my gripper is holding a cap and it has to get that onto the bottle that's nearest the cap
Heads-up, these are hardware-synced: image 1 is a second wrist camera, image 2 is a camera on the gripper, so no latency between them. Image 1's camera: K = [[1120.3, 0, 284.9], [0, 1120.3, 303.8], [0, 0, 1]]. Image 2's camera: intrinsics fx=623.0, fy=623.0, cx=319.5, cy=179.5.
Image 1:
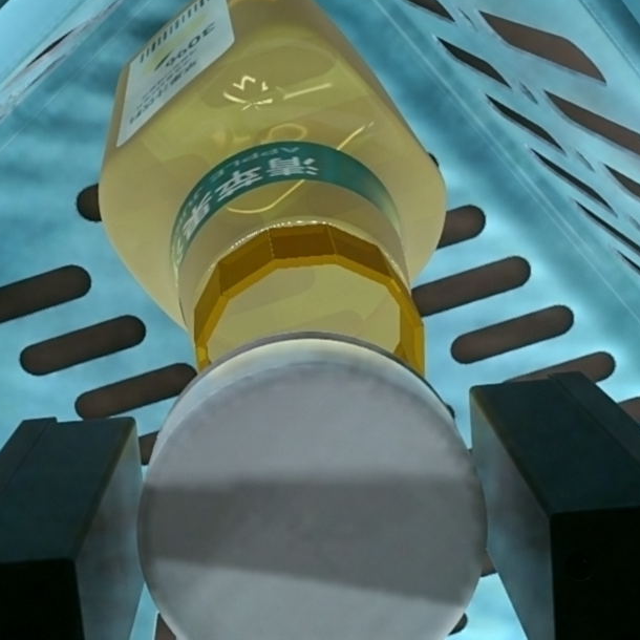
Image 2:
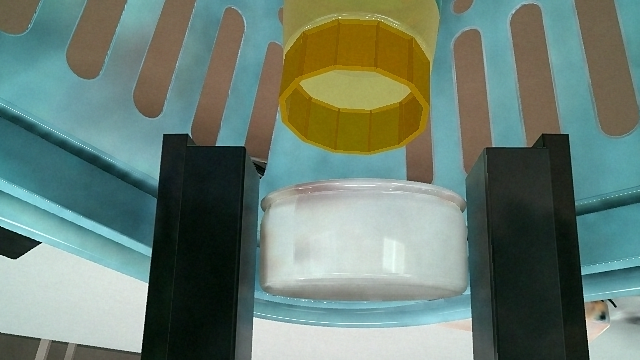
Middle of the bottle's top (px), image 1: [311, 362]
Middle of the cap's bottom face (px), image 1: [308, 486]
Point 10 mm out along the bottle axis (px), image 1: [319, 396]
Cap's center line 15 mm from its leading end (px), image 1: [312, 531]
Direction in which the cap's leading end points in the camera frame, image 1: [0.00, -0.16, 0.99]
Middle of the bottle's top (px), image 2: [353, 114]
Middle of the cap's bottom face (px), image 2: [362, 204]
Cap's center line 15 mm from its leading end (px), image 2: [362, 283]
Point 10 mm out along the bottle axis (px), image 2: [350, 153]
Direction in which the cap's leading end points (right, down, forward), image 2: [0.02, -0.96, 0.26]
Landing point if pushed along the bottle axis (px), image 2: [368, 103]
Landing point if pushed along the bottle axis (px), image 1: [291, 392]
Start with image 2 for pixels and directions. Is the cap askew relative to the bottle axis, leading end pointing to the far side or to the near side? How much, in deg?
Near side, 15 degrees
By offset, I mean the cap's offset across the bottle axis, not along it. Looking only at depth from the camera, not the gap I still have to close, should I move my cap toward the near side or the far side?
Toward the far side.
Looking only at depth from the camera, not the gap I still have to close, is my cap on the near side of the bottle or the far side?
It's on the near side.
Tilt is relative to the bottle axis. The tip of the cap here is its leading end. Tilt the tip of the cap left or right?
Right
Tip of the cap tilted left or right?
Left
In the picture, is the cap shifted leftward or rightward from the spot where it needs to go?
It's shifted rightward.
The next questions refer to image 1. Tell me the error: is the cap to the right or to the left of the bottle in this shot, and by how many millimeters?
To the left, 3.6 millimeters
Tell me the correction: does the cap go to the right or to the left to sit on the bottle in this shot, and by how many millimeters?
To the right, 3.6 millimeters
